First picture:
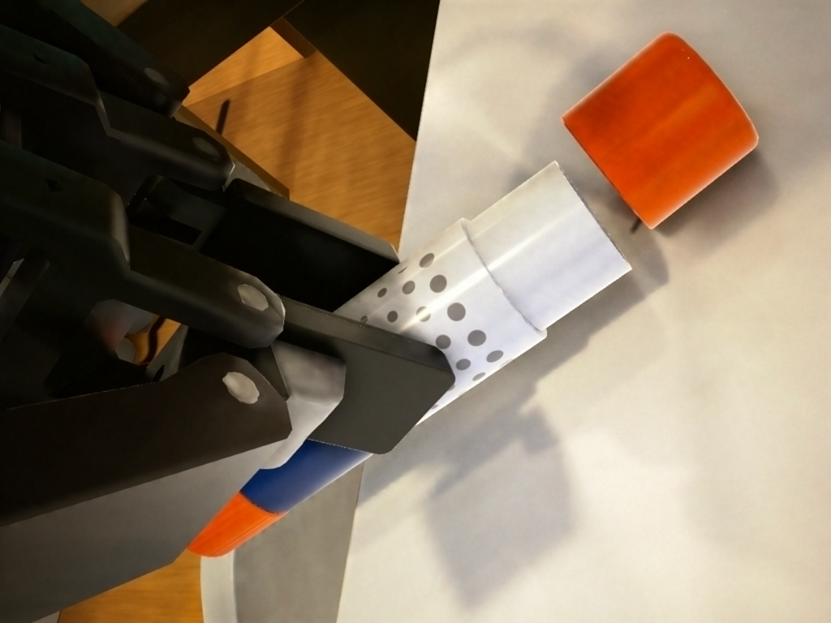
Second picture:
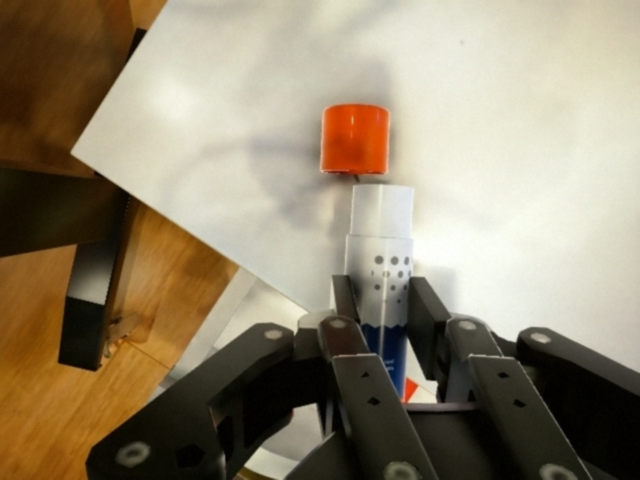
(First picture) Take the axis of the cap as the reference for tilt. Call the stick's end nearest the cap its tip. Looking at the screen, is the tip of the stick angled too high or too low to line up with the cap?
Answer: Too low
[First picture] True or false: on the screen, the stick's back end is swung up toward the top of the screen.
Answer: True
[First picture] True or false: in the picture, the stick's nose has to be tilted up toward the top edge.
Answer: True
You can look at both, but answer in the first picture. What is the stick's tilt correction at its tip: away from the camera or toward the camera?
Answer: The tip needs 2.0° toward the camera.
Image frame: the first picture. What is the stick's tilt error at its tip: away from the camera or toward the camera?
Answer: The tip is off by 2.0° away from the camera.
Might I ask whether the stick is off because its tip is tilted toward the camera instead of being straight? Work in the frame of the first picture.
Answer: No
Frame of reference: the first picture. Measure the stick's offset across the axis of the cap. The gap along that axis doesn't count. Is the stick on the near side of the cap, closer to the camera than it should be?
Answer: Yes
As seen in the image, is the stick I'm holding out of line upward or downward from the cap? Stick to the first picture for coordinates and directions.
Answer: downward
